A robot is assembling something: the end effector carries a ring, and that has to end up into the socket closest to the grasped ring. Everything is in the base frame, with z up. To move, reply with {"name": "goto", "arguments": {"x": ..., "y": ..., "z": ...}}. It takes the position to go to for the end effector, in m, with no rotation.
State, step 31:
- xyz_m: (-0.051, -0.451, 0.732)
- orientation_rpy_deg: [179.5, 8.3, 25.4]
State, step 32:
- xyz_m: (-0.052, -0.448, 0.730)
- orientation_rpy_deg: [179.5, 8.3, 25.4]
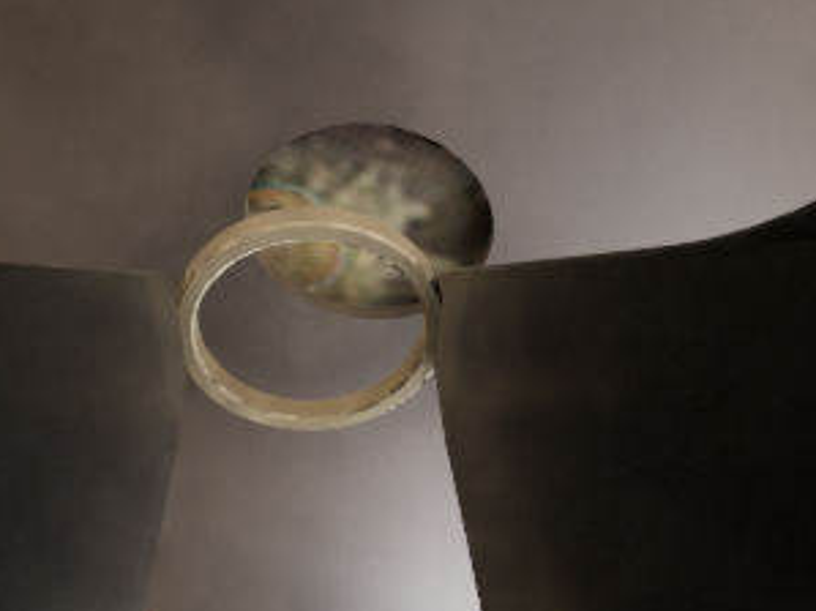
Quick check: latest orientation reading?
[179.5, 8.3, 25.4]
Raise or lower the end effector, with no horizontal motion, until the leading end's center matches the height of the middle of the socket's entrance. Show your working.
Now at (-0.052, -0.448, 0.730)
Move by (0.000, 0.000, -0.013)
x: -0.052 + 0.000 = -0.052
y: -0.448 + 0.000 = -0.448
z: 0.730 - 0.013 = 0.717
So: {"name": "goto", "arguments": {"x": -0.052, "y": -0.448, "z": 0.717}}
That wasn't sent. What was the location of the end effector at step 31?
(-0.051, -0.451, 0.732)
